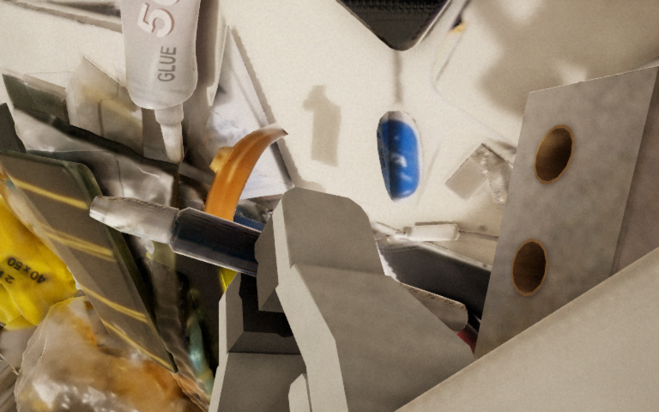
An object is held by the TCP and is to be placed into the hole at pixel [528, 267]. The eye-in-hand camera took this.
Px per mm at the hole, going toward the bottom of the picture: 4.2
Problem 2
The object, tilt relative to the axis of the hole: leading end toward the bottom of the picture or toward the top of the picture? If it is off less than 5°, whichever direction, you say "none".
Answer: Down
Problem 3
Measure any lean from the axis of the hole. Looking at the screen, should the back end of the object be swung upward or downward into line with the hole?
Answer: downward
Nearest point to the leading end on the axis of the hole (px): (473, 259)
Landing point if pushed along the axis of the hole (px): (514, 325)
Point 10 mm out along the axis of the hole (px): (490, 261)
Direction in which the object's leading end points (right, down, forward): [0.90, 0.33, 0.30]
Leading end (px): (460, 319)
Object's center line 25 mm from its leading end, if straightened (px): (359, 307)
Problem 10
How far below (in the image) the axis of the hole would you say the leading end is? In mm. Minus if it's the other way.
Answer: 14.3
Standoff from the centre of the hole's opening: 14.3 mm
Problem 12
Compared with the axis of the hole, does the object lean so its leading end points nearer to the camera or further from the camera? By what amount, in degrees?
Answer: 10° further
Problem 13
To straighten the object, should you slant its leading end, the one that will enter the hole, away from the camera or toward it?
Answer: toward
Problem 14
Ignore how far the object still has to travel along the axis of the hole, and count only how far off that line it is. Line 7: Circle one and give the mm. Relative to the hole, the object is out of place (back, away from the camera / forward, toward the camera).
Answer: Back, away from the camera, 3.9 mm
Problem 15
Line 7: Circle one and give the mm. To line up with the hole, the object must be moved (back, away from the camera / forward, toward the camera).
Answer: Forward, toward the camera, 3.9 mm
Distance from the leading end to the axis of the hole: 14.8 mm
